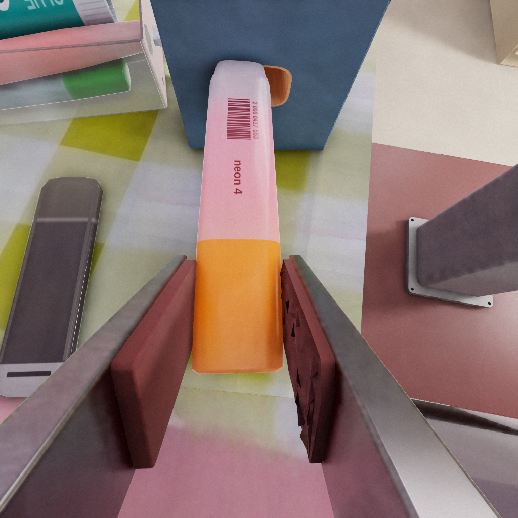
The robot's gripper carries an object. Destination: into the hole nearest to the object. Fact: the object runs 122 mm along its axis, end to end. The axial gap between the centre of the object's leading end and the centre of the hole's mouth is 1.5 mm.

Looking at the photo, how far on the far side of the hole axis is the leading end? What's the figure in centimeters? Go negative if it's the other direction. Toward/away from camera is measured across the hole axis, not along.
-0.8

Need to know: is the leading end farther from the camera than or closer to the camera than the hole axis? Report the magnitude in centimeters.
0.8 cm closer

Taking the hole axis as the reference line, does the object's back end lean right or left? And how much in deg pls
1 deg left

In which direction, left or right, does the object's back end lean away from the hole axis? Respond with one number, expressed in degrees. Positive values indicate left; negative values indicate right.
1

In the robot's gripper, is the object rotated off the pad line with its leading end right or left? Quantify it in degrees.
0 deg

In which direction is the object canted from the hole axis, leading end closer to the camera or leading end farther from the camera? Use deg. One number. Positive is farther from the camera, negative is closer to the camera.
5

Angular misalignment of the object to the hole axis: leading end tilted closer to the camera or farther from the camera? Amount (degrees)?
5 deg farther
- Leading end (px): (240, 73)
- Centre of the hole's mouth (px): (255, 87)
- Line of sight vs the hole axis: 39 deg
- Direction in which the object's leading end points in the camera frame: [-0.02, -0.93, 0.37]
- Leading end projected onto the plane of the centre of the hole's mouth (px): (240, 70)
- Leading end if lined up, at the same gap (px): (255, 89)
